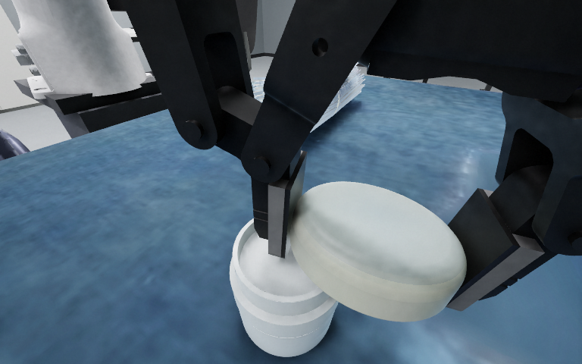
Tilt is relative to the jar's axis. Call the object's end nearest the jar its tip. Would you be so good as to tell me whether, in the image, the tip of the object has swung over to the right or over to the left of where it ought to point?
It has swung 3° over to the left.
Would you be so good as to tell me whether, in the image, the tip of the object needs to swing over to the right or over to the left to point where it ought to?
It needs to swing 3° over to the right.
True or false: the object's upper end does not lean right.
false
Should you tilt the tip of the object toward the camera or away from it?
away
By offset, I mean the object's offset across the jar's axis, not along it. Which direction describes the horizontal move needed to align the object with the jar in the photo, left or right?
Left
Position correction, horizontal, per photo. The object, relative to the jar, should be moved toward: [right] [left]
Left
